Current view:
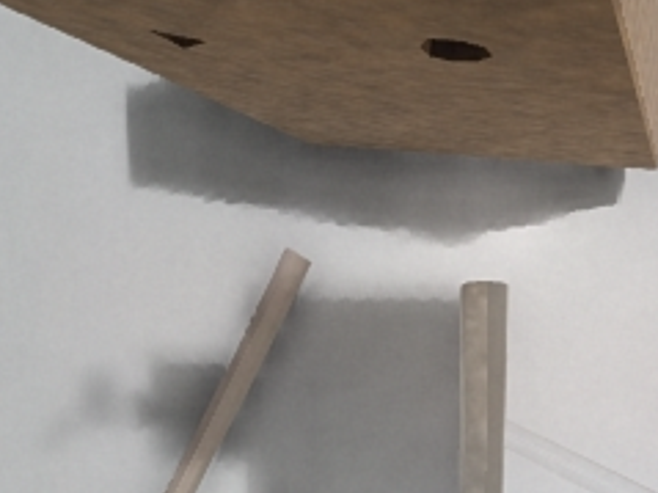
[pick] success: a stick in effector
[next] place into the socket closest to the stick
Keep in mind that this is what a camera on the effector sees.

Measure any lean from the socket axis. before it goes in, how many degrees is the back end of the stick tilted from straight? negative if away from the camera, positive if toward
+11°
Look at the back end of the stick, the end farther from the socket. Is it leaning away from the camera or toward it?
Toward it
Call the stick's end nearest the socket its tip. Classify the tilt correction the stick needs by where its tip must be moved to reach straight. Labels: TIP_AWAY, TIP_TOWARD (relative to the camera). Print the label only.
TIP_TOWARD
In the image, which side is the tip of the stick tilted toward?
Left
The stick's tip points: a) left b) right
a
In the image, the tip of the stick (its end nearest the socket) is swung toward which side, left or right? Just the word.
left
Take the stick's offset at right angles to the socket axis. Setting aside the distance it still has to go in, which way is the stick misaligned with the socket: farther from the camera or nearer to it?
Farther
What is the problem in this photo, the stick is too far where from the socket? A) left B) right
B
